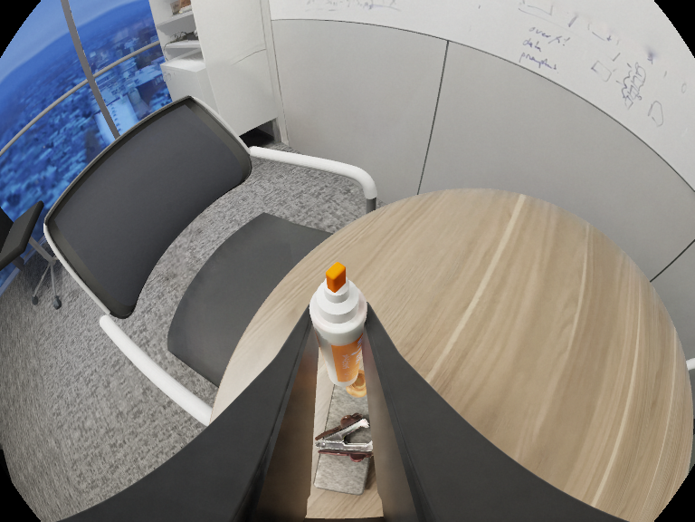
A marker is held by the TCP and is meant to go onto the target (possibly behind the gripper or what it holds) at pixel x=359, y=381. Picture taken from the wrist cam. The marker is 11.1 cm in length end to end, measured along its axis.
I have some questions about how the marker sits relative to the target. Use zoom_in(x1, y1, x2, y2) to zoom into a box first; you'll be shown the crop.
zoom_in(290, 320, 390, 420)
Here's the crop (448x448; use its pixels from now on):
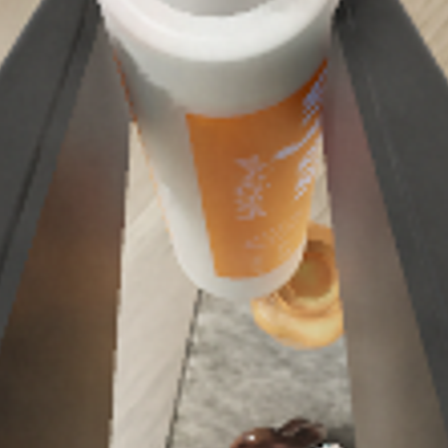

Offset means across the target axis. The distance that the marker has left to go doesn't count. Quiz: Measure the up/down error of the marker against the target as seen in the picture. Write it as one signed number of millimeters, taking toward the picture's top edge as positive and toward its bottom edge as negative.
+3.6 mm

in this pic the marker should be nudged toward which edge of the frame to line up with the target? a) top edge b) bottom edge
b

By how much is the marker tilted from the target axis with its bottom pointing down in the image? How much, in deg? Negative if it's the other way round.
+2

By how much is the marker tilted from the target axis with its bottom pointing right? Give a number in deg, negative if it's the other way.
0

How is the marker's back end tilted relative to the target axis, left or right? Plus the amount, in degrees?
0°
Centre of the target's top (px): (311, 275)
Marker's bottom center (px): (239, 237)
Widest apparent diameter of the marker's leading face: 131 px
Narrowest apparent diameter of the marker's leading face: 124 px
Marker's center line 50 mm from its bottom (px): (231, 127)
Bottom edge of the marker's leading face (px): (239, 301)
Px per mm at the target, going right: 7.1
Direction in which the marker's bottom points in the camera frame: [0.00, 0.58, 0.81]

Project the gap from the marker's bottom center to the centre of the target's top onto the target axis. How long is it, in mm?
Can't tell exactly when looking along the axis: probably 4 to 23 mm. A look from the side would help.
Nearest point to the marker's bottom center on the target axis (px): (313, 263)
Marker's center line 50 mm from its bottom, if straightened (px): (228, 141)
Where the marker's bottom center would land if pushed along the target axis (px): (241, 251)
